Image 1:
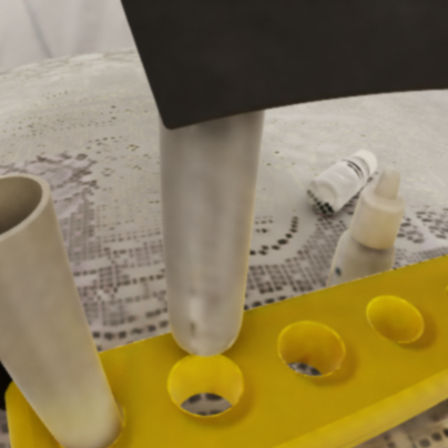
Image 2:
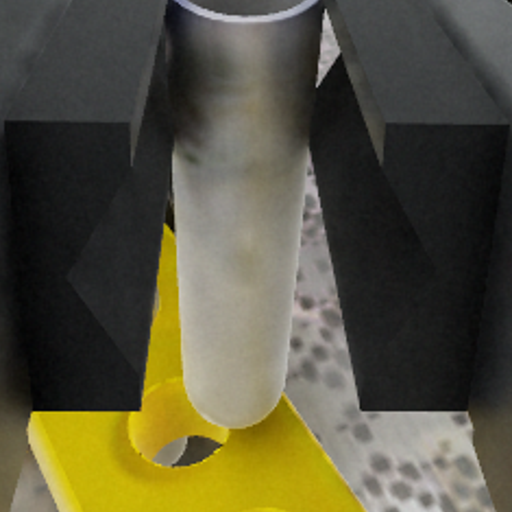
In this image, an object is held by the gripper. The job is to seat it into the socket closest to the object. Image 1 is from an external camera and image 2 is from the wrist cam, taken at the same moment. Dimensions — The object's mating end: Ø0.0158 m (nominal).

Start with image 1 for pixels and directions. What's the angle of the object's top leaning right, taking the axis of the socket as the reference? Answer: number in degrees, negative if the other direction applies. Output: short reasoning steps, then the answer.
Bottom at (205,338)
30 mm back along its center line: (207,222)
If it were straight, that would be at (205,230)
The difference has a component of 1.4 px right
At about 5.66 px/mm, that's 1.4 / 5.66 = 0.2 mm
Its top leans asin(0.2 / 30) = 0° that way
Answer: 0
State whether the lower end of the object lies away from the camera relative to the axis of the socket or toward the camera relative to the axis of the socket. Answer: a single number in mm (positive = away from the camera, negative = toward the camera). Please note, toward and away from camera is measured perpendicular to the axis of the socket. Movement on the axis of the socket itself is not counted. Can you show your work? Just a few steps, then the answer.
Image 1: bottom at (205,338), socket at (205,382)
Image 2: bottom at (233,397), socket at (180,421)
Let g be the gap along the axis, d the offset away from image 1's camera, and s the offset to the right in image 1
s ≈ 0.0 mm
In image 1 it looks 9.9 mm out along the axis: 0.54 g + 0.84 d = 9.9
In image 2 it looks 9.1 mm across the axis (right is positive): 1.0 d - 0.08 s = 9.1
Solving: g = 4.2 mm, d = 9.1 mm
Answer: 9.1
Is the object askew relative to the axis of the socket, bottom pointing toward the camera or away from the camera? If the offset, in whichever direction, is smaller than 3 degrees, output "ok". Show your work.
If it were straight, the object would be seen about 38° from end-on
It's seen about 44° from end-on
Its top leans 44 - 38 = 6° away from the camera, so its bottom points toward the camera
Answer: Toward
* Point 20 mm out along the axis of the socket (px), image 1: (205,323)
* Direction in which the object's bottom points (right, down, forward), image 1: [-0.09, 0.72, 0.68]
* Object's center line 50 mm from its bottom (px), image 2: (240,163)
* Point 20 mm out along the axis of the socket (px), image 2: (164,346)
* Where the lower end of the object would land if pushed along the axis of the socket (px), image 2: (235,411)
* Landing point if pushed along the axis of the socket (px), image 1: (205,349)
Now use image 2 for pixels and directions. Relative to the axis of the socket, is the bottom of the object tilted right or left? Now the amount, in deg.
Left, 5 degrees
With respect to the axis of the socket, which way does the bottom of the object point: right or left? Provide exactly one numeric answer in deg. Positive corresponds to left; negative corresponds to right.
5
